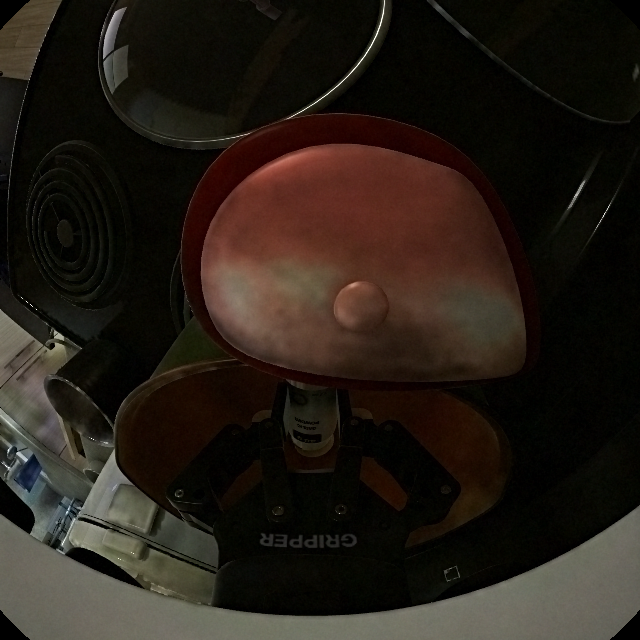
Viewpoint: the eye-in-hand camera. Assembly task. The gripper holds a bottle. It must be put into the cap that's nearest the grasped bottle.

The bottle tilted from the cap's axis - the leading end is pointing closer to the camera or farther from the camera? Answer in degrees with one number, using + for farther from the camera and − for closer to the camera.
11
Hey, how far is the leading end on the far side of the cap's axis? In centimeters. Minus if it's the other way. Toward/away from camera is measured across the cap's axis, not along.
-0.5
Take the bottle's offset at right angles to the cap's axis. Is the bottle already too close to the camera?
Yes
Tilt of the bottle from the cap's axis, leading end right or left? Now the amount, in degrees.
Left, 8°
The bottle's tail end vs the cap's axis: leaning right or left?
Right
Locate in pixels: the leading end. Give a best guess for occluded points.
(311, 433)
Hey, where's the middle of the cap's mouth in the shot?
(312, 433)
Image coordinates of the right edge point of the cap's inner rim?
(332, 427)
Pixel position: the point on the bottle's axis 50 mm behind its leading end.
(311, 402)
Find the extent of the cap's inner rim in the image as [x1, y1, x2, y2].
[291, 418, 332, 449]
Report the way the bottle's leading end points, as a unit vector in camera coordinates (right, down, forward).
[-0.03, 0.78, 0.62]
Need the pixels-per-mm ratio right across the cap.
1.1
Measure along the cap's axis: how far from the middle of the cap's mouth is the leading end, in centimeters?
0.7 cm
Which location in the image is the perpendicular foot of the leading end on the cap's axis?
(310, 428)
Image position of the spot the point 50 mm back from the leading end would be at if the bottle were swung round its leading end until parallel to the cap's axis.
(300, 395)
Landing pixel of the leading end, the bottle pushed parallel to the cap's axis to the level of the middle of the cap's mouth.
(312, 437)
